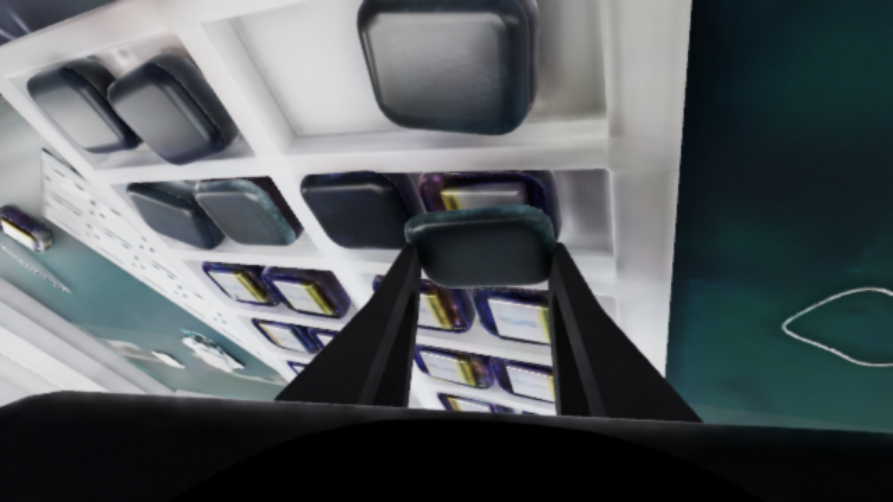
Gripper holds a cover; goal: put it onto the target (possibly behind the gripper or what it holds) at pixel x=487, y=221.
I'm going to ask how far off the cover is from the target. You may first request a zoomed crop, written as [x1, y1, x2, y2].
[350, 90, 610, 350]
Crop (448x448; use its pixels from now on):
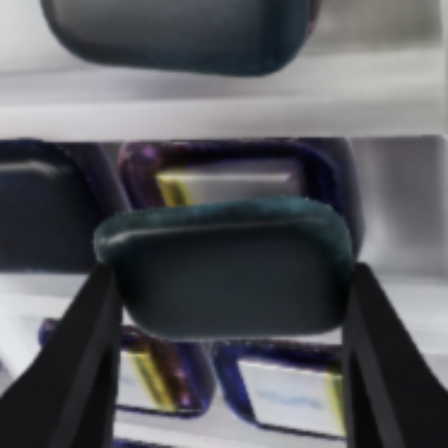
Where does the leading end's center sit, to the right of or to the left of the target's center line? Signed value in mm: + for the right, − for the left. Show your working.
Leading end at [227, 273], target at [236, 225]
Gap along the axis ≈ 12.6 mm
Pushed straight on, it lands at [246, 228]
Its miss has a component of 10.4 px to the right
Scale that way ≈ 5.05 px/mm
Offset = 10.4 / 5.05 = 2.1 mm
Answer: +2.1
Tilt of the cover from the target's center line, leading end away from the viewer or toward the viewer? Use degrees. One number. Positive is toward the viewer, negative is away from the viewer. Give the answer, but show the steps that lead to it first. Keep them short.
If it were straight, the cover would be seen about 50° from end-on
It's seen about 52° from end-on
Its rear end leans 52 - 50 = 2° away from the viewer, so its leading end points toward the viewer
Answer: +2
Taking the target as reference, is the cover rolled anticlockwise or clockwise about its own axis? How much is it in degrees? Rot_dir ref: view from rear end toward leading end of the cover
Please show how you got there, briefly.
Across its leading end, its midline runs from [112, 281] to [353, 265]
Matched to the target, that would run from [114, 284] to [353, 260]
So it's rolled about 3° clockwise
Answer: 3° clockwise
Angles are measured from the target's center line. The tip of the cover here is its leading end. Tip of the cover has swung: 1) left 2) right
1
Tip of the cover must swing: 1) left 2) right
2
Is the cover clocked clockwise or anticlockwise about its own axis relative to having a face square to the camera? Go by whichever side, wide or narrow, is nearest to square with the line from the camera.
Anticlockwise
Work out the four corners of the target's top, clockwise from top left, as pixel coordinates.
[150, 173], [295, 170], [319, 276], [187, 271]
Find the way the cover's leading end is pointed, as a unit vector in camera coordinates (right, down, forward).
[0.13, -0.79, 0.60]
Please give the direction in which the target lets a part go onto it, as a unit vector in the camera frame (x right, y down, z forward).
[0.34, -0.71, 0.62]
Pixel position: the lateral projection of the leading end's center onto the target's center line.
[217, 270]
